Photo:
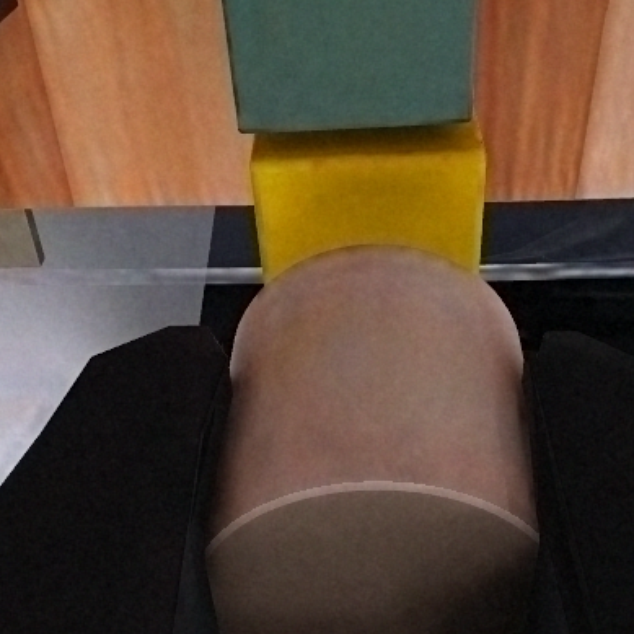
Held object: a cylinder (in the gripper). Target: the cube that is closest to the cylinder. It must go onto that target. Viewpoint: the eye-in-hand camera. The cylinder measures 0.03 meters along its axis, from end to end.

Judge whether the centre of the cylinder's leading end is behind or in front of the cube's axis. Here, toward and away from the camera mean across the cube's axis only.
in front
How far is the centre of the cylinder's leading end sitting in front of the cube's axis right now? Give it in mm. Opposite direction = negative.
6.6
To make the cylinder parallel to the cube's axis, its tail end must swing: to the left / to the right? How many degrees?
right, 1 deg
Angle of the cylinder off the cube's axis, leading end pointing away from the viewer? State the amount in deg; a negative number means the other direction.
0
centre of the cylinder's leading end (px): (375, 359)
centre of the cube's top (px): (369, 254)
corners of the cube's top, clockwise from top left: (246, 162), (489, 151), (477, 334), (268, 341)
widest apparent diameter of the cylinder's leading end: 285 px
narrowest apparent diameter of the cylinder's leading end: 216 px
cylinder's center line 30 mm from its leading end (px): (377, 610)
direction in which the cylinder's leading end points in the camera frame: [0.04, -0.64, 0.77]
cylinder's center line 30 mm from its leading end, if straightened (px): (385, 609)
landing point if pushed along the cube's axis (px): (369, 211)
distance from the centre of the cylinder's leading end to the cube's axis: 6.6 mm
